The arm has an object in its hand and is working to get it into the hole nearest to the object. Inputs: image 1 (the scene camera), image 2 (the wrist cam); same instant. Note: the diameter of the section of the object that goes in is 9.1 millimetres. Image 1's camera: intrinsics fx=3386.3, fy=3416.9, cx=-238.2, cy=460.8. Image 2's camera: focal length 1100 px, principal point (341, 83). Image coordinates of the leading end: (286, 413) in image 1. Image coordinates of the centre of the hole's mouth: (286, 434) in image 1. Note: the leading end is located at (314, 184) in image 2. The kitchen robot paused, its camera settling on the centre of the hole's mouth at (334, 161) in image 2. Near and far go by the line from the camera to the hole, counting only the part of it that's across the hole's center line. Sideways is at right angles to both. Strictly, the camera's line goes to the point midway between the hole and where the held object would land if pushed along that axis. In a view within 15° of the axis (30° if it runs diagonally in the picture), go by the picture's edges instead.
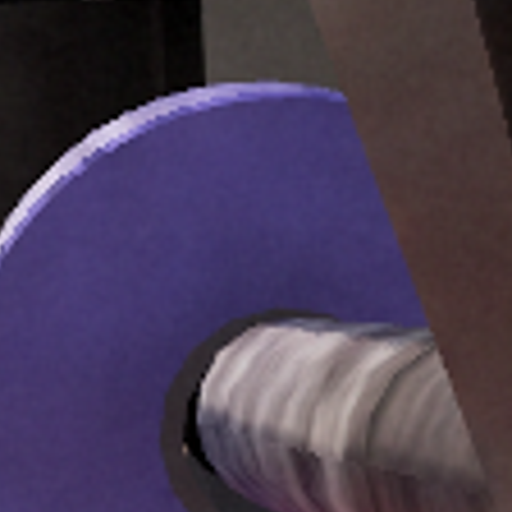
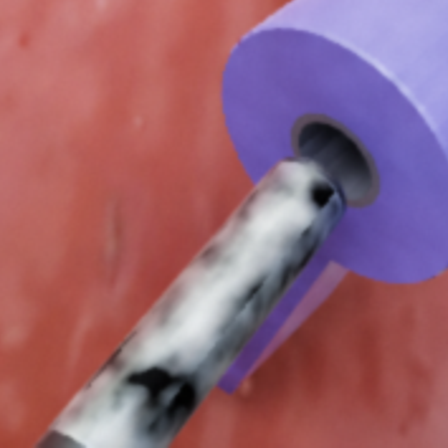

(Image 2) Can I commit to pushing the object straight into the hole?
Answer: Not yet. Swing the object's tail end 7 degrees up in the image, pivoting on its leading end. Move the object 2 mm away from the camera. Then guide it straight in.
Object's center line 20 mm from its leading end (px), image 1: (369, 431)
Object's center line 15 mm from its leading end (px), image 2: (235, 282)
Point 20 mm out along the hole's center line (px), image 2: (211, 270)
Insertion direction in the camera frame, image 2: [0.61, -0.50, 0.61]
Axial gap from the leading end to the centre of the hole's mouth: 5 mm
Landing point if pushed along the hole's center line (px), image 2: (343, 158)
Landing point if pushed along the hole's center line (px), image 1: (279, 402)
